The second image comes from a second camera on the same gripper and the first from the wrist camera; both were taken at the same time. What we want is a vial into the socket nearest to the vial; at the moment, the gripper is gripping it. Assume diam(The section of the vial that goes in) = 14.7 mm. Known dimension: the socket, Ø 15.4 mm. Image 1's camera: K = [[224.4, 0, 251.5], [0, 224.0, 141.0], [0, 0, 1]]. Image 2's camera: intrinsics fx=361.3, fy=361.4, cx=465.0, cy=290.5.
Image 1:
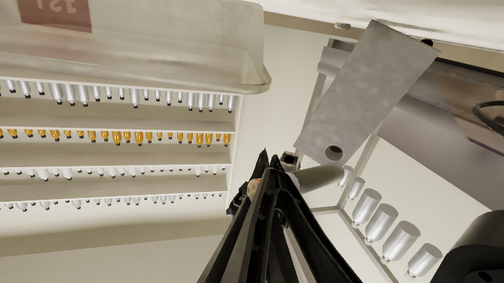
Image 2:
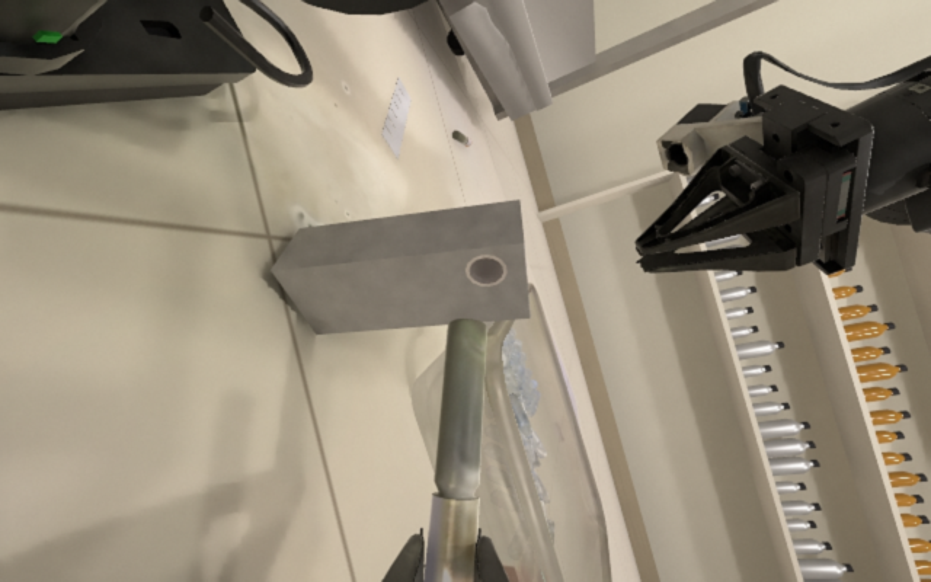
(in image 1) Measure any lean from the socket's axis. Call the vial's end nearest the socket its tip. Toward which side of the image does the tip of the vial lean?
Right
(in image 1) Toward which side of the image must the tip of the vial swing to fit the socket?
Left
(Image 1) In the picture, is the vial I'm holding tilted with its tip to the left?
No
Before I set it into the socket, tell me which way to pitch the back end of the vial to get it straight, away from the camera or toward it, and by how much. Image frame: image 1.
Away from the camera by 11.8°
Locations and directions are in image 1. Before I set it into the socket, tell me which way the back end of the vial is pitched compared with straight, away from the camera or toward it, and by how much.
Toward the camera by 11.8°
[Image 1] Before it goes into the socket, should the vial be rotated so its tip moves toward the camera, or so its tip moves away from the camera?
It should be rotated so its tip moves toward the camera.
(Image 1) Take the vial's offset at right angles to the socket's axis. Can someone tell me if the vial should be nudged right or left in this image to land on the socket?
It should be nudged left.
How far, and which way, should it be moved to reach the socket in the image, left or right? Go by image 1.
6.8 mm left
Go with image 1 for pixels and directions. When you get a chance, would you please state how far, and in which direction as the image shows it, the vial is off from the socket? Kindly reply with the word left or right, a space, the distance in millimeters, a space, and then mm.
right 6.8 mm
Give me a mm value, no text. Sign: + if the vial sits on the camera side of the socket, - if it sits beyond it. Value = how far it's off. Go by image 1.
4.1
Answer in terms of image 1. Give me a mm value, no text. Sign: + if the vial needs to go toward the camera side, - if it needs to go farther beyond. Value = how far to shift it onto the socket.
-4.1
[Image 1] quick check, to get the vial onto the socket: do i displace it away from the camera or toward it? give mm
away from the camera, 4.1 mm
